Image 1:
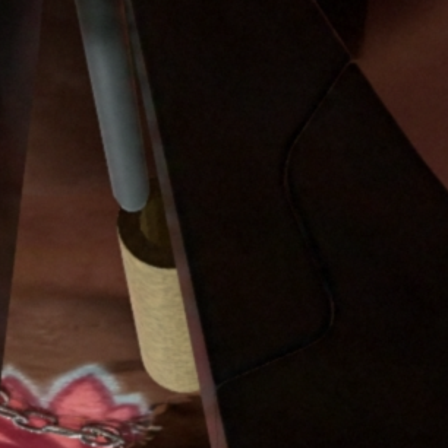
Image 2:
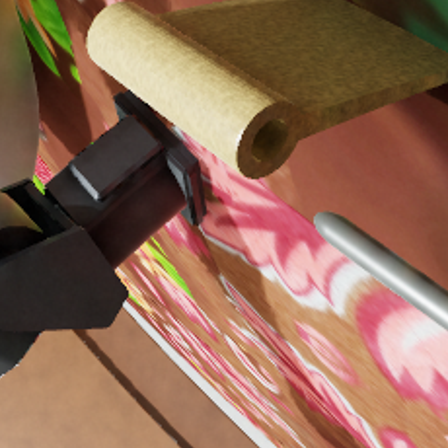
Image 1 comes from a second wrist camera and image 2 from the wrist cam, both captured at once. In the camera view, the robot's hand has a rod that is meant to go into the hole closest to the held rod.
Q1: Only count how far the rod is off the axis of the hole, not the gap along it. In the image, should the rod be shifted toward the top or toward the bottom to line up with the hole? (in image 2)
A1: Toward the top
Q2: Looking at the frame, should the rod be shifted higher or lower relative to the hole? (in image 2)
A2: Higher
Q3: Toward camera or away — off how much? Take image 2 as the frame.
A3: 6.6 mm toward the camera.
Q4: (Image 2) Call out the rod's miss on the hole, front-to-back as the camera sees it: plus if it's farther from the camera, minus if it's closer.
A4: -6.6 mm
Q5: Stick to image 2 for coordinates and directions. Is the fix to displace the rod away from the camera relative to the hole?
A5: Yes
